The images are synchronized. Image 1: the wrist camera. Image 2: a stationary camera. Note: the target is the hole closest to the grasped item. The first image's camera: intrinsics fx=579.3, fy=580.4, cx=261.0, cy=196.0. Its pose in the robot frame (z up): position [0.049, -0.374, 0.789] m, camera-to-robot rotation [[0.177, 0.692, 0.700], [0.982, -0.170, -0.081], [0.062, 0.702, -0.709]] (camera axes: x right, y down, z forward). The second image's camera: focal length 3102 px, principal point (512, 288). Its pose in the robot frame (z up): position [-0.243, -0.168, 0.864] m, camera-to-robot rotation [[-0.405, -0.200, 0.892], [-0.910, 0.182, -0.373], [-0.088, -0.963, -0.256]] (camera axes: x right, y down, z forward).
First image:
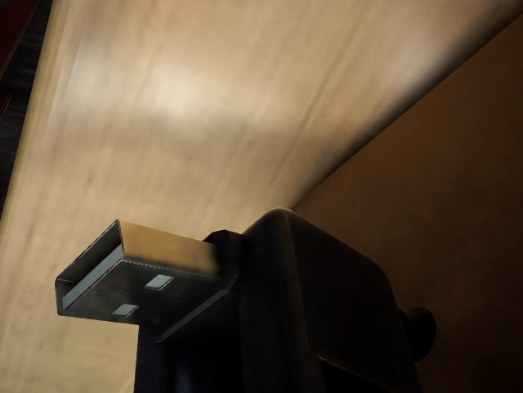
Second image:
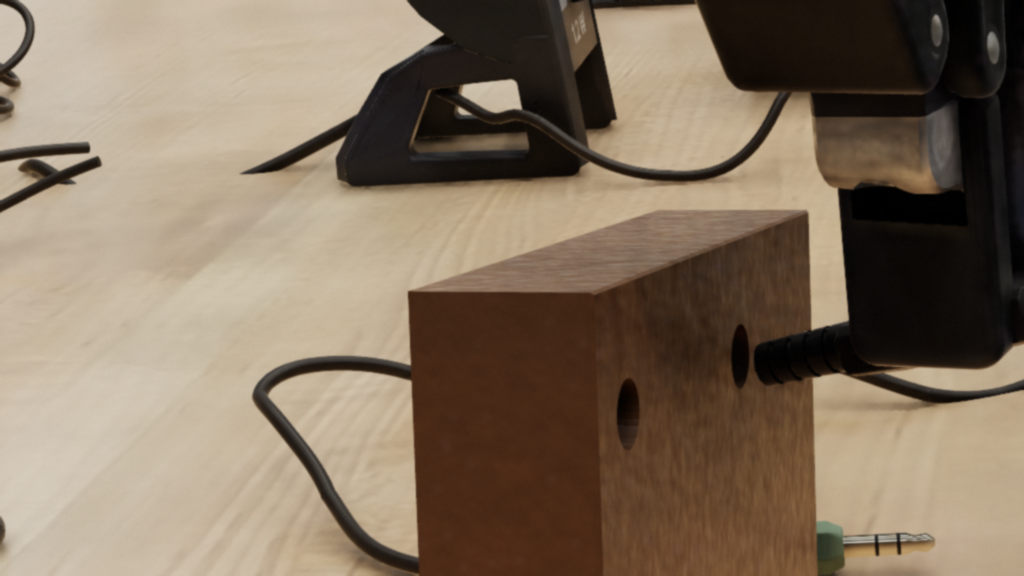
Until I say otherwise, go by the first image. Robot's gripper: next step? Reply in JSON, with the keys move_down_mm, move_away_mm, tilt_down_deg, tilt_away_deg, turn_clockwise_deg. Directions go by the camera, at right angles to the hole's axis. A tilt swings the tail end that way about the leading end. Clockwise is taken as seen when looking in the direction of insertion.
{"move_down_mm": 0.1, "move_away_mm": -2.6, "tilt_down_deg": -5, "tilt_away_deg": 18, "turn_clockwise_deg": 0}
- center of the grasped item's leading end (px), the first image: (392, 325)
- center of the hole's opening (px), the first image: (414, 334)
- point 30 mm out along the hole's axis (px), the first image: (262, 280)
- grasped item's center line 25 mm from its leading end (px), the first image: (296, 308)
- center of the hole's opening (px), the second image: (740, 356)
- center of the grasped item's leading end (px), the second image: (763, 365)
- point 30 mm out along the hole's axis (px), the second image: (948, 359)
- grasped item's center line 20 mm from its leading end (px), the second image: (886, 337)
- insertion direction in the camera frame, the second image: [-0.94, -0.01, 0.34]
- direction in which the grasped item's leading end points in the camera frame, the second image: [-0.81, 0.21, 0.55]
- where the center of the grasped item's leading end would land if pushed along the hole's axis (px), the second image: (744, 365)
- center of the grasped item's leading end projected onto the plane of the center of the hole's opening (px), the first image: (404, 330)
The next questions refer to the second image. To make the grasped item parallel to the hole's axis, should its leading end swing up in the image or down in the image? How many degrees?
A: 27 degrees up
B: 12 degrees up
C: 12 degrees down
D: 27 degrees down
B
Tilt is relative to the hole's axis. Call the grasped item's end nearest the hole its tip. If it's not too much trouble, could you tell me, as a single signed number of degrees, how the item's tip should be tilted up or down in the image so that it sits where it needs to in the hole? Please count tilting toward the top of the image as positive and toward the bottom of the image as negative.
+12°
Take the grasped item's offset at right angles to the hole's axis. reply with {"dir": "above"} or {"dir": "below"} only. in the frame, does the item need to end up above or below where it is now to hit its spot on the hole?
{"dir": "above"}
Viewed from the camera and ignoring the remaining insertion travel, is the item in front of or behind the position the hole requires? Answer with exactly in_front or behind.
behind
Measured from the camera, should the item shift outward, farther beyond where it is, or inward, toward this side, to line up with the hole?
Inward
